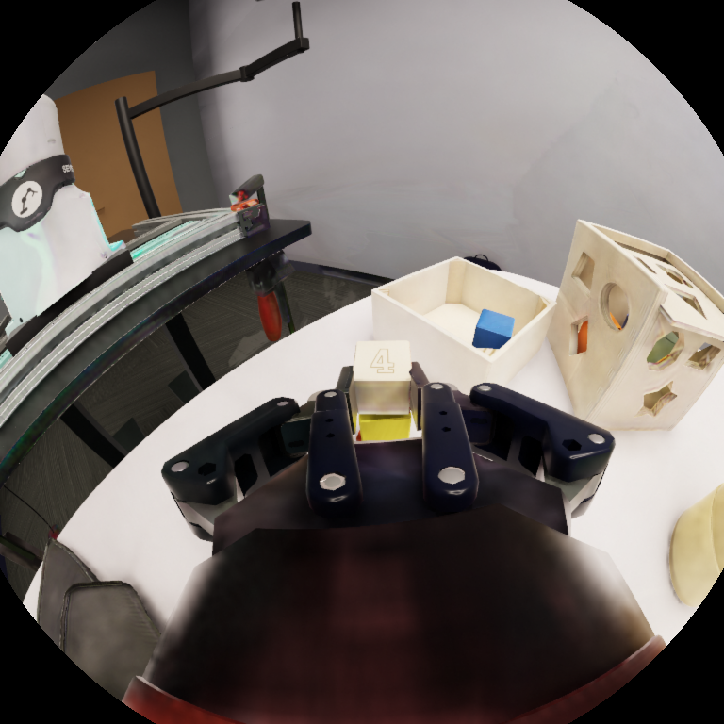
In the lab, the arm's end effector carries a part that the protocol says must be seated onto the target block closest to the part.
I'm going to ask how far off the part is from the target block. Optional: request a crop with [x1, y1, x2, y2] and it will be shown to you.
[320, 340, 430, 450]
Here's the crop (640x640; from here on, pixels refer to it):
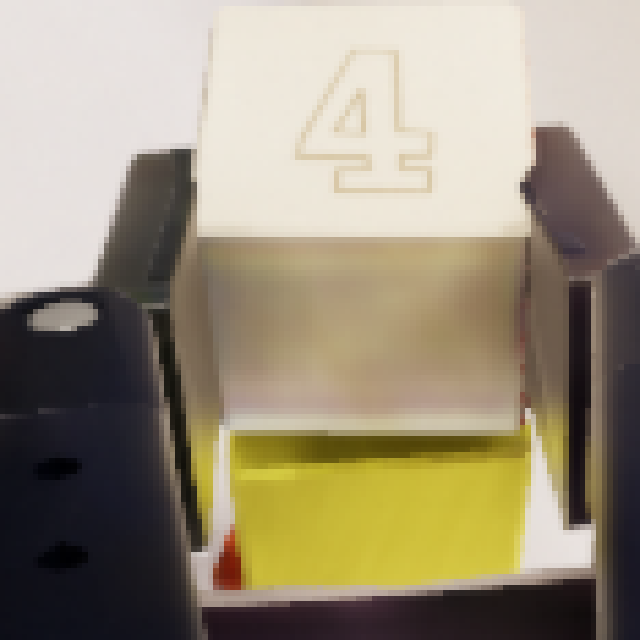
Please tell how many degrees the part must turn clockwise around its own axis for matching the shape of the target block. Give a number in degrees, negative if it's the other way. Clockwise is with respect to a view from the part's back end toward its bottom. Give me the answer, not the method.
-5.7
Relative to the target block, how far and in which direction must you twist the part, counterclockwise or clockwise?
Twist it 5.7° counterclockwise.
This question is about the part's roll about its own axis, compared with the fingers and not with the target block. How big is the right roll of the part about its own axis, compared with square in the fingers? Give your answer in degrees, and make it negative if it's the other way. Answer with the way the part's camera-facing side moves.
-4.8
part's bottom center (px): [374, 316]
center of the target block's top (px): [370, 345]
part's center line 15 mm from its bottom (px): [369, 213]
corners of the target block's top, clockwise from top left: [220, 246], [497, 226], [537, 454], [226, 478]
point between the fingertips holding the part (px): [358, 233]
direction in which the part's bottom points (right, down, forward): [0.09, 0.72, 0.69]
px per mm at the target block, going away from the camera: 7.6
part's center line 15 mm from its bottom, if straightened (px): [371, 211]
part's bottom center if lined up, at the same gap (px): [369, 315]
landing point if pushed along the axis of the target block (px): [375, 346]
